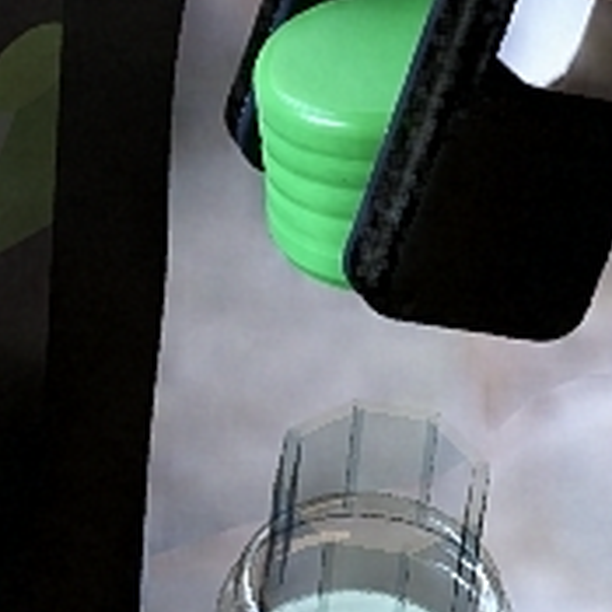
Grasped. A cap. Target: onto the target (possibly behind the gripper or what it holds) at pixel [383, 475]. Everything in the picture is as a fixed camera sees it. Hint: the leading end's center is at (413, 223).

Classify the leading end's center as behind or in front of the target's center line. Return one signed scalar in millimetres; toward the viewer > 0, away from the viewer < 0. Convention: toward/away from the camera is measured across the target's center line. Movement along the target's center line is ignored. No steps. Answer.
-5.2
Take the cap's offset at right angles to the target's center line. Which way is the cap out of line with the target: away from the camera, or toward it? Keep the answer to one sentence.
It is out of line away from the camera.
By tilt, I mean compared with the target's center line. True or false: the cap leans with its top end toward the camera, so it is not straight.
False
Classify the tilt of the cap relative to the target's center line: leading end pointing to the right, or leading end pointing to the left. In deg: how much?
right, 10°
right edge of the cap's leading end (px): (555, 217)
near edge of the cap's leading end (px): (399, 299)
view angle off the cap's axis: 59°
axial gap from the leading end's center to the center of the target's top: 26.7 mm
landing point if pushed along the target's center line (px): (388, 436)
